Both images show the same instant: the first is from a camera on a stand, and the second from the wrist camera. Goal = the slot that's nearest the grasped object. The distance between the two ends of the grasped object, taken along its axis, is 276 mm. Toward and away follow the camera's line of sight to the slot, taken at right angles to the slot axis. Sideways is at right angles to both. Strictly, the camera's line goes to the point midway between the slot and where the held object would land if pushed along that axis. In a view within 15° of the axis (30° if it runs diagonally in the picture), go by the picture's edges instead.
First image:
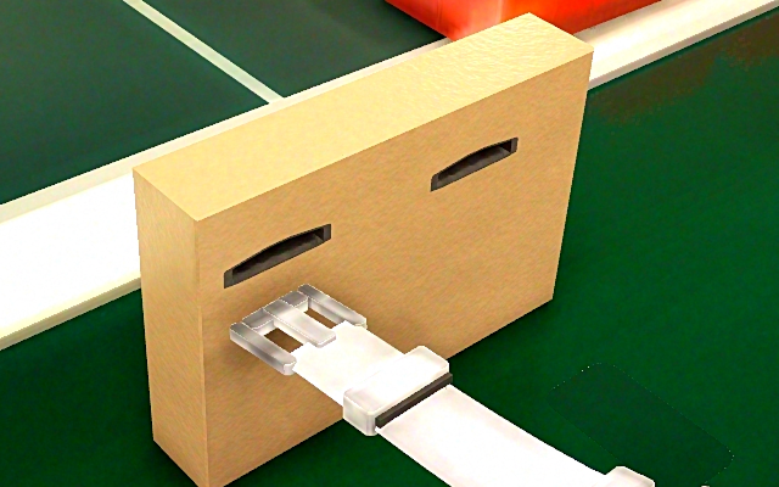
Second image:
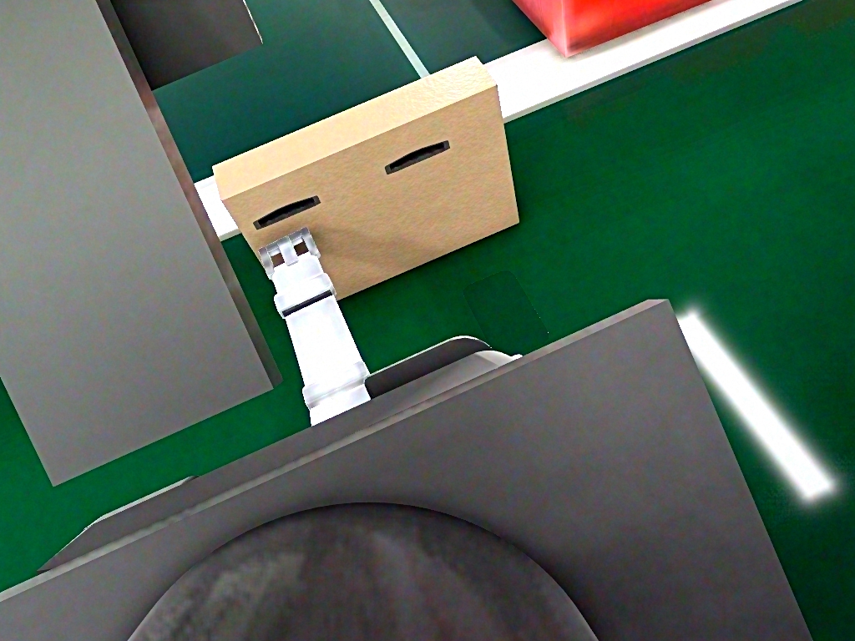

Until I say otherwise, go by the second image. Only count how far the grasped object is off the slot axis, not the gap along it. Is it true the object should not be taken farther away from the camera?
Yes
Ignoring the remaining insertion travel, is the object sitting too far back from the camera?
Yes.
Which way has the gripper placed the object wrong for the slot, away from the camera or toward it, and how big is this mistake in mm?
Away from the camera, 9.1 mm.
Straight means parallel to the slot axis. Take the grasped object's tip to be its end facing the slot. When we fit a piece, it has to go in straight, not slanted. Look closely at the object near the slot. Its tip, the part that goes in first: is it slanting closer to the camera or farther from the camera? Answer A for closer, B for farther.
B
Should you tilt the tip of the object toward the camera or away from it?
toward
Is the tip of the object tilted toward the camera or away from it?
away
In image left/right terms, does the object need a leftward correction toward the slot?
No
